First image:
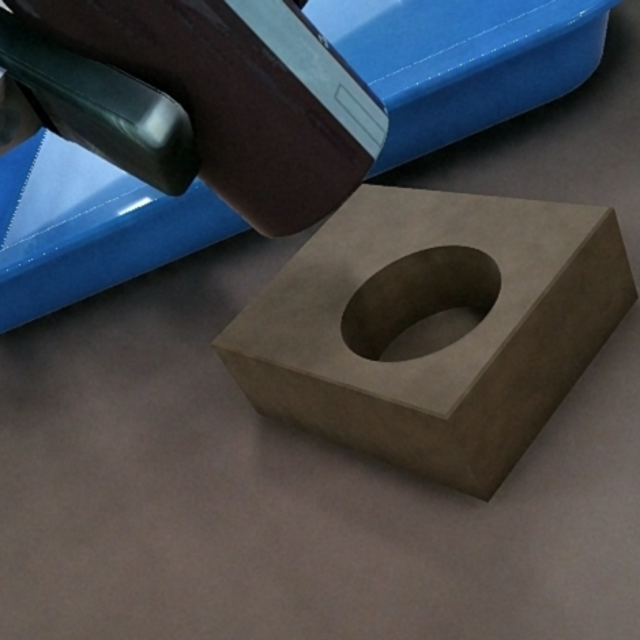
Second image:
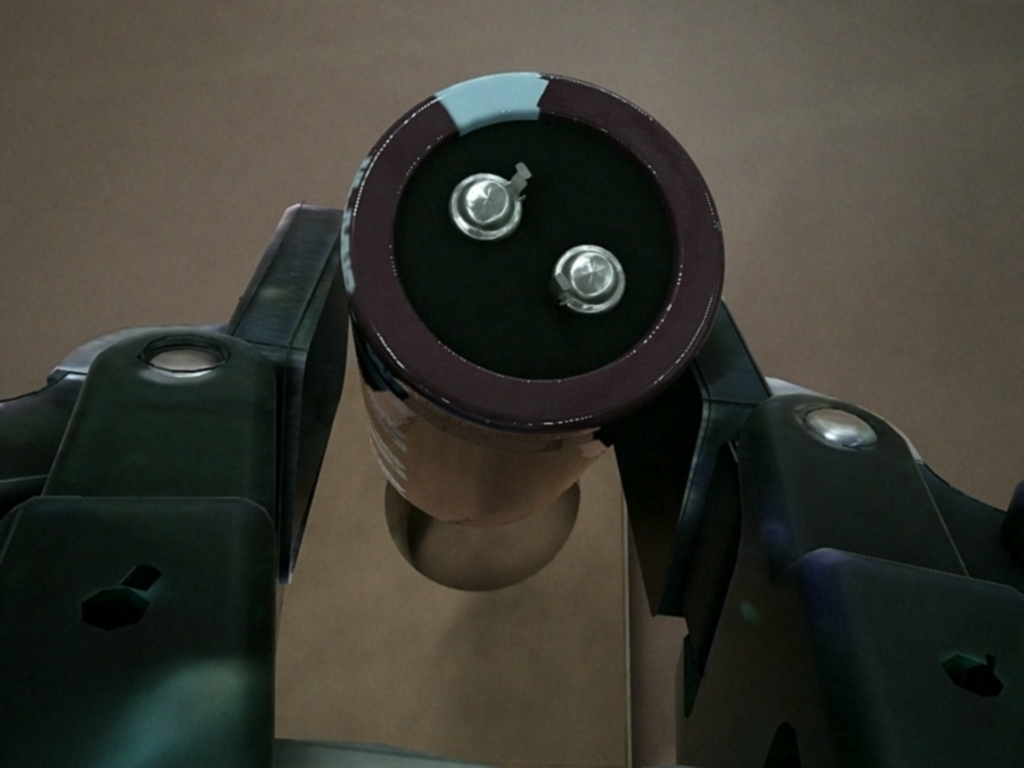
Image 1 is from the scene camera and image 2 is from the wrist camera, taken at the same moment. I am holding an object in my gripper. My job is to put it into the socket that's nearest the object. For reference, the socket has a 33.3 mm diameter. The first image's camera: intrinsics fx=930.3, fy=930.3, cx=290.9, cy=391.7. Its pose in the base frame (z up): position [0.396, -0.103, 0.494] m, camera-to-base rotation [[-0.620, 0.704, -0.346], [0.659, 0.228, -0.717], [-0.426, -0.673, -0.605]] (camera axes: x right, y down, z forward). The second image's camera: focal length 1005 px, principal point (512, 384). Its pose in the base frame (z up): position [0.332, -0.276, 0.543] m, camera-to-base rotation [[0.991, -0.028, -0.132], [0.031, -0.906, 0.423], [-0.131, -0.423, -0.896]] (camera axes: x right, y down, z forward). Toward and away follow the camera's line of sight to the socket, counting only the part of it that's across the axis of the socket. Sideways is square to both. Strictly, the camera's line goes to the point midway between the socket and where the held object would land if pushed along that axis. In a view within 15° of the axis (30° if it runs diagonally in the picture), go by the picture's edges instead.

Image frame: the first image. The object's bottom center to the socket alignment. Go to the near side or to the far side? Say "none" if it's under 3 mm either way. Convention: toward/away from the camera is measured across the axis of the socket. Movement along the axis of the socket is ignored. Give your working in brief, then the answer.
The first image: bottom at (321, 170), socket at (418, 301)
The second image: bottom at (481, 415), socket at (481, 493)
Let g be the gap along the axis, d the offset away from the first image's camera, and s the offset to the right in the first image
s ≈ -5.5 mm
In the first image it looks 27.6 mm out along the axis: 0.81 g + 0.59 d + 0.01 s = 27.6
In the second image it looks 4.5 mm across the axis (right is positive): -0.9 d - 0.44 s = 4.5
Solving: g = 35.8 mm, d = -2.3 mm
So: none
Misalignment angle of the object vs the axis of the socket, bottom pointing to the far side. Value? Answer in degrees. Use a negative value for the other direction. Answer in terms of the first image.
0
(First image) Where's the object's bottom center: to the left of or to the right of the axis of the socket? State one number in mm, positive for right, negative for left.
-5.5
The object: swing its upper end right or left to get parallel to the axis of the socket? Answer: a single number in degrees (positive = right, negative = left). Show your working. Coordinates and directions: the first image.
Bottom at (321, 170)
30 mm back along its center line: (196, 45)
If it were straight, that would be at (242, 10)
The difference has a component of 57.0 px left
At about 6.52 px/mm, that's 57.0 / 6.52 = 8.7 mm
Its upper end leans asin(8.7 / 30) = 17° that way, so its bottom points right
So: +17
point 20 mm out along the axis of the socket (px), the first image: (381, 221)
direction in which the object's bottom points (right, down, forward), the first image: [0.67, 0.52, 0.54]
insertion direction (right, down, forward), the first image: [0.43, 0.67, 0.61]
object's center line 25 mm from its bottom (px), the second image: (497, 365)
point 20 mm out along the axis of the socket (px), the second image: (460, 449)
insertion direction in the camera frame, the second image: [0.13, 0.42, 0.90]
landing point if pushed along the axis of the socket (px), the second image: (515, 500)
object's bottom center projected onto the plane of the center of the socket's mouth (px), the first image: (396, 319)
